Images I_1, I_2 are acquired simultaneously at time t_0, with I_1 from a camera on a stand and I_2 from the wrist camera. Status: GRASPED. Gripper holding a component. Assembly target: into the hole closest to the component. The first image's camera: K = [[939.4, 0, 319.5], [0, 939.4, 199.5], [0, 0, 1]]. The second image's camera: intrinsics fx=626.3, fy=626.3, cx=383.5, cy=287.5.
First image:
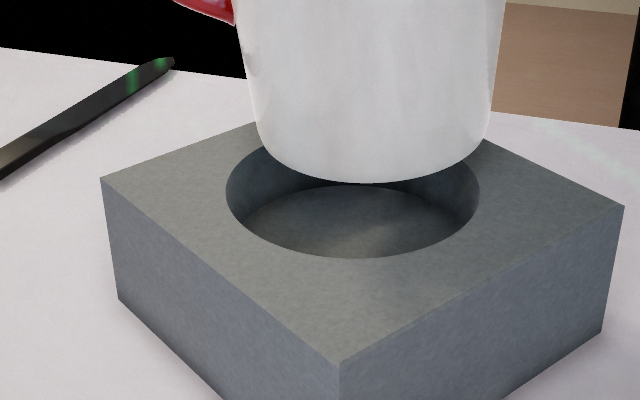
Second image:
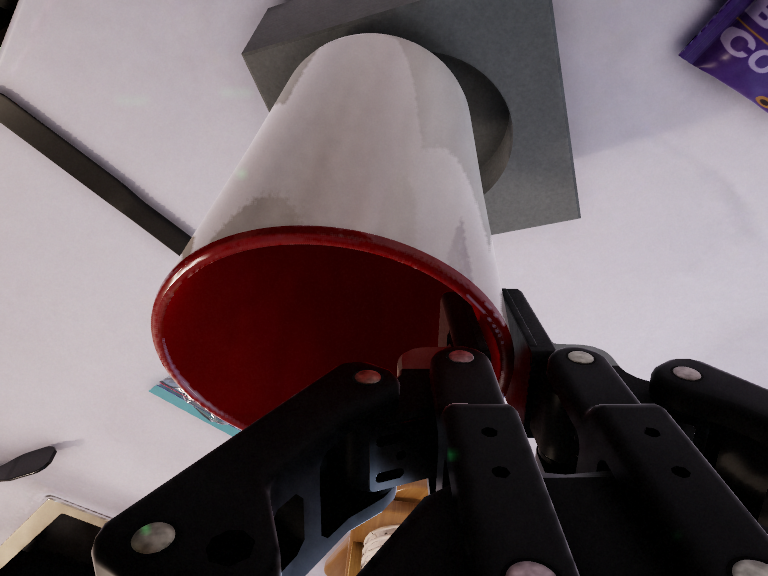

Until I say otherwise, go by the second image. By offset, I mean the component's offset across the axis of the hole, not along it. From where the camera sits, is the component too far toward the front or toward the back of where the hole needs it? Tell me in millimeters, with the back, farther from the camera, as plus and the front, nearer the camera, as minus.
-11.2 mm
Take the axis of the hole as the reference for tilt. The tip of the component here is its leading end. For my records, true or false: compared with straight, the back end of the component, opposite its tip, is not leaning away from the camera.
False
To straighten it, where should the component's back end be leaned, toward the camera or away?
It should be leaned toward the camera.
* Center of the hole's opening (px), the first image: [352, 185]
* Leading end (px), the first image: [372, 126]
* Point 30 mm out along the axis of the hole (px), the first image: [353, 87]
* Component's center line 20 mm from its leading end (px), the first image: [370, 62]
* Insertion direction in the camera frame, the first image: [0.01, 0.85, 0.52]
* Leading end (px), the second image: [376, 121]
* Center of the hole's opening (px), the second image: [418, 142]
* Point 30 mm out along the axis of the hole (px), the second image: [414, 187]
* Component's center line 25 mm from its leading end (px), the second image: [368, 163]
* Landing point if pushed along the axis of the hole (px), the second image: [378, 109]
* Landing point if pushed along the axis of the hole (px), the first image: [371, 152]
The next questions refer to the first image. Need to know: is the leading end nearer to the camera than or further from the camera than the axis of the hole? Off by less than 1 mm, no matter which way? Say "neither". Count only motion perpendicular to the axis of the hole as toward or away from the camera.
Further
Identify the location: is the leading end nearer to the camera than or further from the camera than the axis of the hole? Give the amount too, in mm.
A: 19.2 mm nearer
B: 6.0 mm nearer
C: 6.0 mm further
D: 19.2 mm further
D
